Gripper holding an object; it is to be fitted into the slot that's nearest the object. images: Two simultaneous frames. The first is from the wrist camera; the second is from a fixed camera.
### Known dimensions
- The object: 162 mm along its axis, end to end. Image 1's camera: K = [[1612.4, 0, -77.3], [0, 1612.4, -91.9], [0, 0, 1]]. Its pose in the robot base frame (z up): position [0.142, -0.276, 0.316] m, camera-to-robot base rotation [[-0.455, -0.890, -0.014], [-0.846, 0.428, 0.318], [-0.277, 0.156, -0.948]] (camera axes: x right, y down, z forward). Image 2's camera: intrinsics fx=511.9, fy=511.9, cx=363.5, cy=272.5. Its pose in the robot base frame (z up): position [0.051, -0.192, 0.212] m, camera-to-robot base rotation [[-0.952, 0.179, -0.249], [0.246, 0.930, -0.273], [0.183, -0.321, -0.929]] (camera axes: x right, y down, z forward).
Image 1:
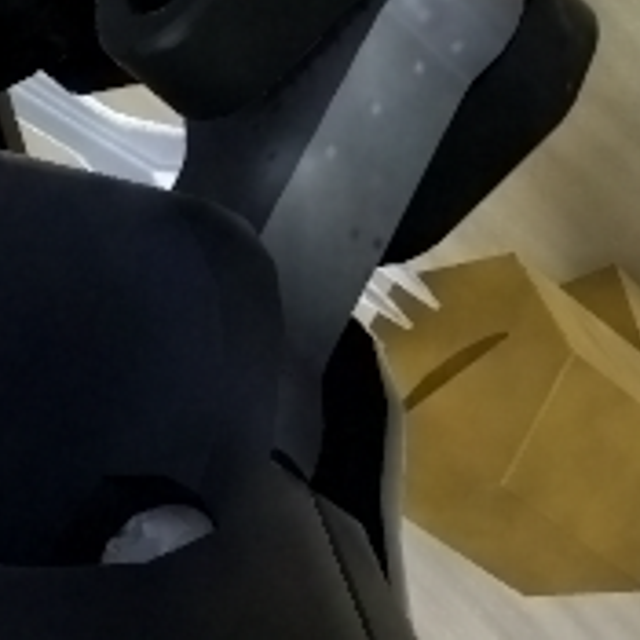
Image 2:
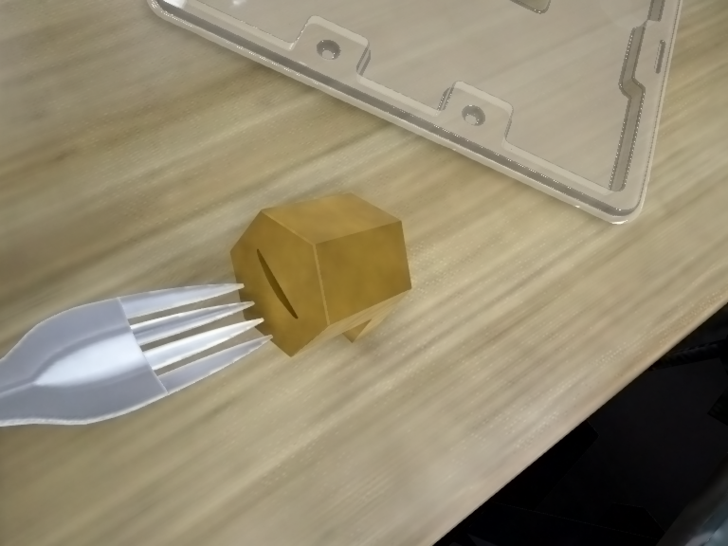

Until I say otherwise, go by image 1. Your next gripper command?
Tilt the object's rear end 4° away from the camera, pivoting on its leading end. Shift the object 7.9 mm towards the camera. Then guide it straight in.

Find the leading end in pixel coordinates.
(397, 339)

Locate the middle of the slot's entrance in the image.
(444, 372)

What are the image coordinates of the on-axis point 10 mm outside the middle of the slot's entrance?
(404, 342)

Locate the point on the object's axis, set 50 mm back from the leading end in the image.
(190, 195)

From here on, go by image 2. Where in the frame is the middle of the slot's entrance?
(275, 285)

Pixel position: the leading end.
(258, 310)

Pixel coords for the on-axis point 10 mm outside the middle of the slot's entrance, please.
(246, 295)

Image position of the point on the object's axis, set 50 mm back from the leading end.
(76, 370)

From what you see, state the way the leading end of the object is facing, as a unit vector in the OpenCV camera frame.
[0.61, -0.19, 0.77]

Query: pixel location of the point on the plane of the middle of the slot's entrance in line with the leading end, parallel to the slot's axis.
(269, 306)

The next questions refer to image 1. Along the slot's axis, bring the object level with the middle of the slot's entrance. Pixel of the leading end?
(412, 350)
